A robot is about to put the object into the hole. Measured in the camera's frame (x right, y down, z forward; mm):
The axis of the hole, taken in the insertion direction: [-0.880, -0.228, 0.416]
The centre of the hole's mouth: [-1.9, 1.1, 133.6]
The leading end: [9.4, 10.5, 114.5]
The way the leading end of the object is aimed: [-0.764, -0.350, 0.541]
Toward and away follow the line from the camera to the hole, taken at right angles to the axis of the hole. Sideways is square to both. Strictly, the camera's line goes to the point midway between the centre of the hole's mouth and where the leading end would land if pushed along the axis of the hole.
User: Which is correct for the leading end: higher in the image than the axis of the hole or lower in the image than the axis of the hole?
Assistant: Lower
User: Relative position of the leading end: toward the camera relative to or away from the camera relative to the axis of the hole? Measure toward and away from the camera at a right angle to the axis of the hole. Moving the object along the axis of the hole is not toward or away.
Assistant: Toward
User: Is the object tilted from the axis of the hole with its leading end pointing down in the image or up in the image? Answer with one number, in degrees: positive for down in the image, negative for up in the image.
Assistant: -9
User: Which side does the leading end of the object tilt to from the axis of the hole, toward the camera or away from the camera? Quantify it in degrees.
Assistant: Away, 8 degrees
